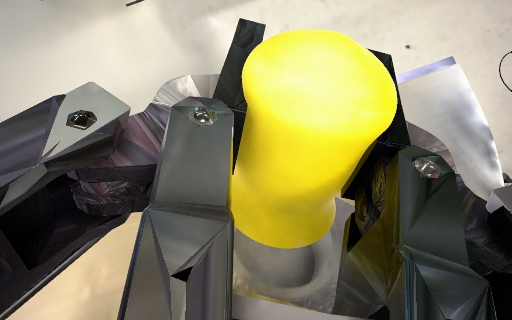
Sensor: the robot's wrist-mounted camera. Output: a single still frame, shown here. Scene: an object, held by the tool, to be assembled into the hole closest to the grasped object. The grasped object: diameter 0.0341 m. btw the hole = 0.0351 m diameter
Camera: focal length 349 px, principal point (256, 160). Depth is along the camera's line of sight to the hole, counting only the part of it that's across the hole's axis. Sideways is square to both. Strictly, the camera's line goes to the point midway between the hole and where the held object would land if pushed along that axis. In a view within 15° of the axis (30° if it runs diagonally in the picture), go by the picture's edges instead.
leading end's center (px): (278, 196)
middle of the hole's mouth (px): (282, 235)
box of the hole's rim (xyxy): [232, 190, 332, 288]
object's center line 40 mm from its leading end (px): (320, 81)
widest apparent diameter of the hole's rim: 104 px
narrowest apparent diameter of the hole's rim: 93 px
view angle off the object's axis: 40°
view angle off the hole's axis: 25°
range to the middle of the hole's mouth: 12.4 cm
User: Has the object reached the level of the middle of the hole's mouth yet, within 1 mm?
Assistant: no
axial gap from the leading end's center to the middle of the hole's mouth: 24 mm
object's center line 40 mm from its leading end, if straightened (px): (317, 101)
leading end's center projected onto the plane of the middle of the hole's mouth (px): (265, 228)
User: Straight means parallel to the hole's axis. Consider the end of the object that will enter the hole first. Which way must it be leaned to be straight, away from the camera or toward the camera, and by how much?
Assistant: Away from the camera, 9°
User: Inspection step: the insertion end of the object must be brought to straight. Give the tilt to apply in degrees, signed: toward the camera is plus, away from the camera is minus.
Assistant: -9°
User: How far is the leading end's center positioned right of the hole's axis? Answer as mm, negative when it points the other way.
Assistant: -6
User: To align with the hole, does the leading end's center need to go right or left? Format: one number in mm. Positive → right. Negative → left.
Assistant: 6
